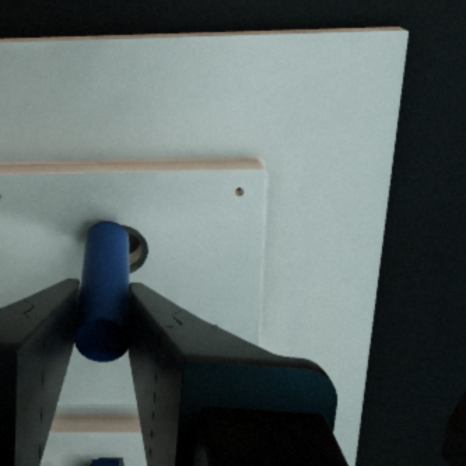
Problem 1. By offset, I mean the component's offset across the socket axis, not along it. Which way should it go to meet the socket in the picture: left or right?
Right

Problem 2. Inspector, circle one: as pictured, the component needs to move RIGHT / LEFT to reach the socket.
Right

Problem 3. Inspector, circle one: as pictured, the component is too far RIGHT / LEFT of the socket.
Left

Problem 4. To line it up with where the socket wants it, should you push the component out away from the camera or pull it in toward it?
Push out

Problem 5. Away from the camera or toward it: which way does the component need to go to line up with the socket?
away
